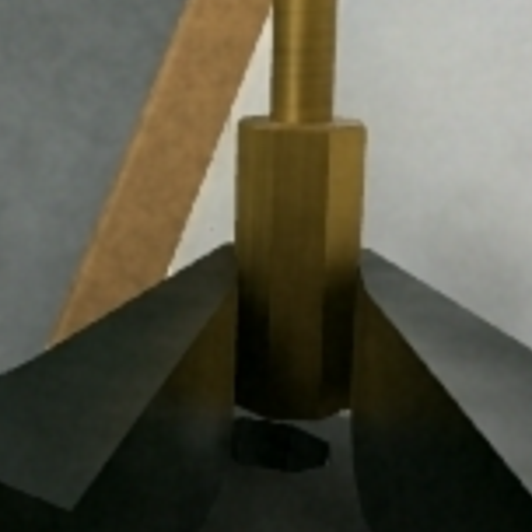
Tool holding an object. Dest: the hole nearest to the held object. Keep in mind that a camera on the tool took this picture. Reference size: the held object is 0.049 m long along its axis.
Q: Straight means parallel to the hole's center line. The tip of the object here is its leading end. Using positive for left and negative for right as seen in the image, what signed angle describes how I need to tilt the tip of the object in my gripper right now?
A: 7°
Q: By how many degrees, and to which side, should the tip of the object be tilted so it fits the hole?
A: 7° to the left
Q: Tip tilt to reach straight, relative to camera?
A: 3° toward the camera.
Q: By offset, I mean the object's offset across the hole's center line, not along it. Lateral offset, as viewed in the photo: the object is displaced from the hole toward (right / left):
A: Right
